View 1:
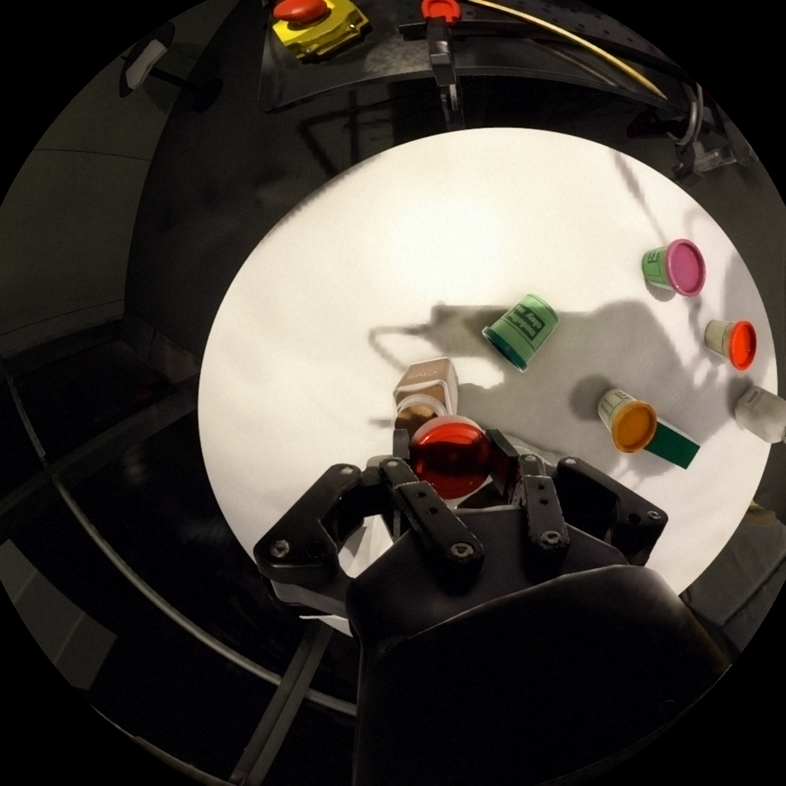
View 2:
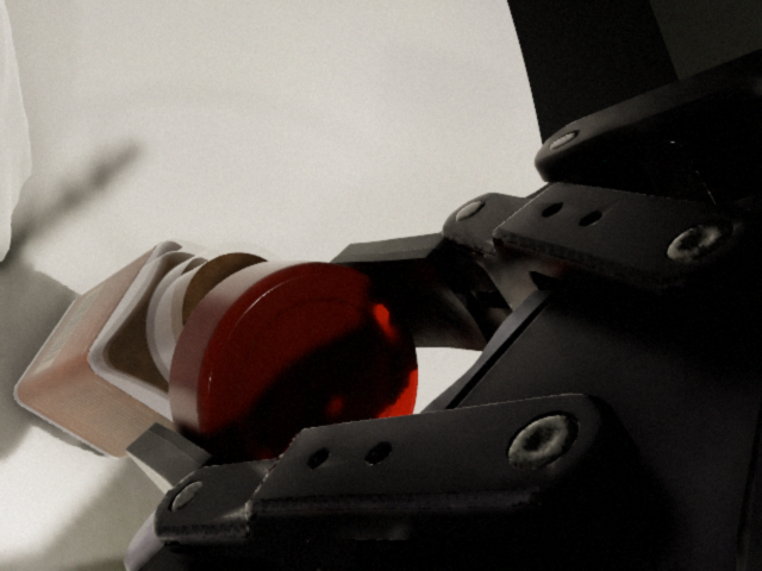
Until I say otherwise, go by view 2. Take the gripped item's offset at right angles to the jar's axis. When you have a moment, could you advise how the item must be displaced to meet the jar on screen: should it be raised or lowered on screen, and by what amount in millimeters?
Raised, 14 mm
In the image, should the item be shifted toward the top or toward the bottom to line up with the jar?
Toward the top
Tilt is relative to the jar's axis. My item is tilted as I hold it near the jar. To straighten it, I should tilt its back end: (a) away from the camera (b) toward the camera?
a
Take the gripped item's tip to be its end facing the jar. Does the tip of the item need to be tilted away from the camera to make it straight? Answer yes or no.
no
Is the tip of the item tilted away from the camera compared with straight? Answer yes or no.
yes
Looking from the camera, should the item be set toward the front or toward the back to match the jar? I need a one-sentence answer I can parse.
It should be set toward the back.
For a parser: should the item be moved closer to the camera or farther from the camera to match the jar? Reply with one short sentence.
It should be moved farther from the camera.
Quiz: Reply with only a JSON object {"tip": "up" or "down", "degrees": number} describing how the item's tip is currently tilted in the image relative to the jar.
{"tip": "up", "degrees": 13.3}
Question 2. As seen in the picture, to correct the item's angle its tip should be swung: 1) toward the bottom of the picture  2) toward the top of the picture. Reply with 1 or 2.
1
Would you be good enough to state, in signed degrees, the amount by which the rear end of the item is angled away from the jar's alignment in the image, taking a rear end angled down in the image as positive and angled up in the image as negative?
+13.3°
